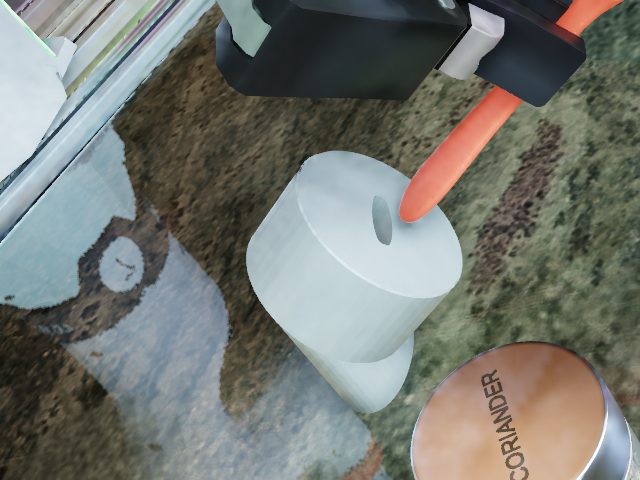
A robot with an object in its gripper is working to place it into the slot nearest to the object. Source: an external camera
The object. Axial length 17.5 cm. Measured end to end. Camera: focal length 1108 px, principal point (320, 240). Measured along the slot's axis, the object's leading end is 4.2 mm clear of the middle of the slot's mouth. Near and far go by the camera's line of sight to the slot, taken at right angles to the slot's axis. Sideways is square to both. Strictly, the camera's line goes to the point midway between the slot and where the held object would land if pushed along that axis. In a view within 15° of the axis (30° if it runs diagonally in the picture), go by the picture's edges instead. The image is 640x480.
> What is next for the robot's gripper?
Swing the object's tail end 3° left, pivoting on its leading end. Move the object 3.8 mm left and 2.5 mm toward the camera. Then slide it straight in.
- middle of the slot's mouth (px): (382, 220)
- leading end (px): (400, 215)
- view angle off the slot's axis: 56°
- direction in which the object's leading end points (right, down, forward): [-0.52, 0.62, 0.59]
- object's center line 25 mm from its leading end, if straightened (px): (443, 162)
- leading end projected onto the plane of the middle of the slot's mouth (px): (393, 223)
